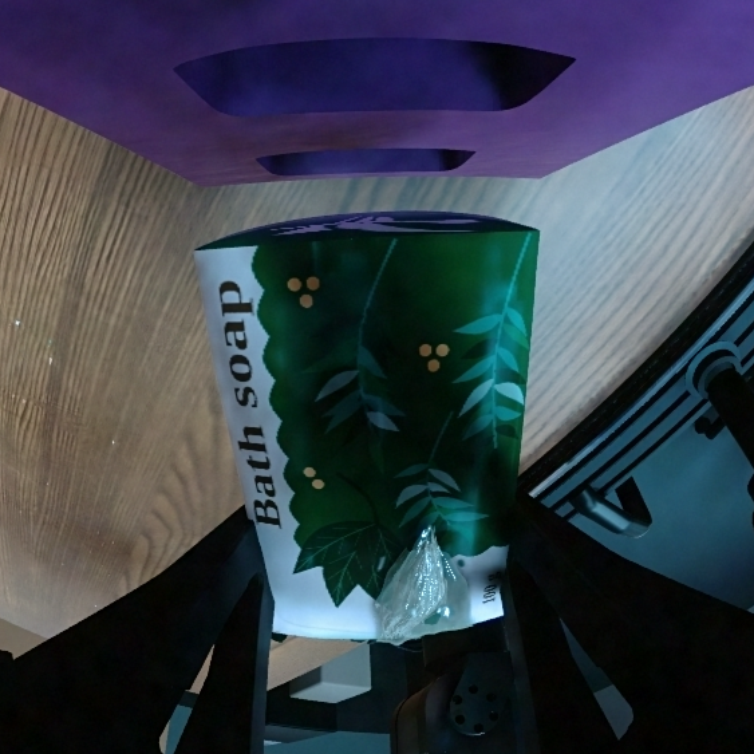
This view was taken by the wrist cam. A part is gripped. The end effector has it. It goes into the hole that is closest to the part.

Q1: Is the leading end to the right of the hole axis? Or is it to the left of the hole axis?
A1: Left
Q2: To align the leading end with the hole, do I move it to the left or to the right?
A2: Right
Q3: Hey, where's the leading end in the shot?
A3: [361, 213]
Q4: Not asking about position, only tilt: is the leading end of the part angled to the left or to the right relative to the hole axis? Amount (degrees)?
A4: Left, 2°
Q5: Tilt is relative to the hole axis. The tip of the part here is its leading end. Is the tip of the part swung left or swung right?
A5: It's swung left.
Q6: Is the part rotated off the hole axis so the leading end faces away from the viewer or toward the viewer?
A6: Toward
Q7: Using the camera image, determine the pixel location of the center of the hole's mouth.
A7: [373, 80]
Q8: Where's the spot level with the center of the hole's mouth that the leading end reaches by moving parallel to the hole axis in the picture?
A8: [356, 94]
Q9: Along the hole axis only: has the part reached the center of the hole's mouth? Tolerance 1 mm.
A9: No
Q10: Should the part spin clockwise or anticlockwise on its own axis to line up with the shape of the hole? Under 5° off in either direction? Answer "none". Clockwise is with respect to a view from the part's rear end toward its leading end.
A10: none
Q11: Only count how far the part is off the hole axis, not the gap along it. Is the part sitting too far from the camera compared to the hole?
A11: Yes
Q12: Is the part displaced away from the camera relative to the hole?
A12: Yes
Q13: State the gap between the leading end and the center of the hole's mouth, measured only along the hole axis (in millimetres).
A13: 21 mm
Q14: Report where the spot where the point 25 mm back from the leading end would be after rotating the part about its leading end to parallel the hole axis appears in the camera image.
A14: [366, 362]
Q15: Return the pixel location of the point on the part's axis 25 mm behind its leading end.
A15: [370, 356]
